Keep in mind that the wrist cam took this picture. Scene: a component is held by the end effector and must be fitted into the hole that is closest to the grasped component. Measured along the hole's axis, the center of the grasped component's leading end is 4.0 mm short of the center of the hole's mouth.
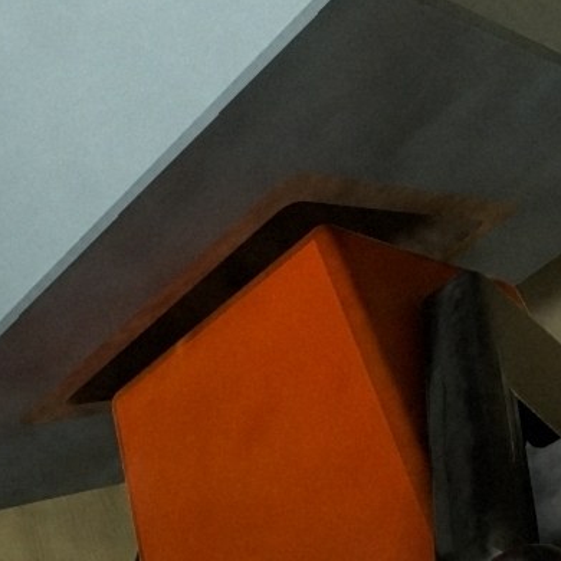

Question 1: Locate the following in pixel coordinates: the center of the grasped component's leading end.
(317, 333)

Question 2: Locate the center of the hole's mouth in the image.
(285, 308)

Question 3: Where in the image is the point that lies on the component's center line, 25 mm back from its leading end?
(390, 533)

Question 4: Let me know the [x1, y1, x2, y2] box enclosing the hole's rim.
[58, 199, 488, 406]

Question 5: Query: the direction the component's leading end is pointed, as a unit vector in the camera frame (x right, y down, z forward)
[-0.27, -0.72, 0.65]

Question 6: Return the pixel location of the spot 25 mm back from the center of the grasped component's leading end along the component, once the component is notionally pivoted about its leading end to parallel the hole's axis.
(415, 529)

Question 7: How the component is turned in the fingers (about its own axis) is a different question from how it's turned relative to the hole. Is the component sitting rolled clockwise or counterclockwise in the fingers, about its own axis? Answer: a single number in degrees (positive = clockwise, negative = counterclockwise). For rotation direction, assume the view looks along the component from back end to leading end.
-1

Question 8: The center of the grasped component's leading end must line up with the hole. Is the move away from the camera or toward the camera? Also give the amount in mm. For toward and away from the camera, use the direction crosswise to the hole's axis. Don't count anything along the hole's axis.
Toward, 2.4 mm

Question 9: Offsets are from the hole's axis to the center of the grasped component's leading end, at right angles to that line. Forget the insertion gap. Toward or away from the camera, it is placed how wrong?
Too far away from the camera

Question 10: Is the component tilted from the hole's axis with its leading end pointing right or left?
Right

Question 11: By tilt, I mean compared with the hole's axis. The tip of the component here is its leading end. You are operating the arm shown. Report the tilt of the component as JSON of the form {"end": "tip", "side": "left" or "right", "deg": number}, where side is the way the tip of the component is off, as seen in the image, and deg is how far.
{"end": "tip", "side": "right", "deg": 6}

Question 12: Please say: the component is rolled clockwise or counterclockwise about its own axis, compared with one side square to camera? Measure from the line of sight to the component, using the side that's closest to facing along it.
Counterclockwise

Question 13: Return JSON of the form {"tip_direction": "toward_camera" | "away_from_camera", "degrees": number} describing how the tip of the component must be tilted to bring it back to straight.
{"tip_direction": "toward_camera", "degrees": 9}

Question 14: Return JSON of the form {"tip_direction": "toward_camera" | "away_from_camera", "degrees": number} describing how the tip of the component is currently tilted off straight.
{"tip_direction": "away_from_camera", "degrees": 9}

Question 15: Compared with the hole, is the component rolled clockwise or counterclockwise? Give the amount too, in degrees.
Clockwise, 1°

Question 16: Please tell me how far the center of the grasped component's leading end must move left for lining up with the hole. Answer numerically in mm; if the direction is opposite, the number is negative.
2.2
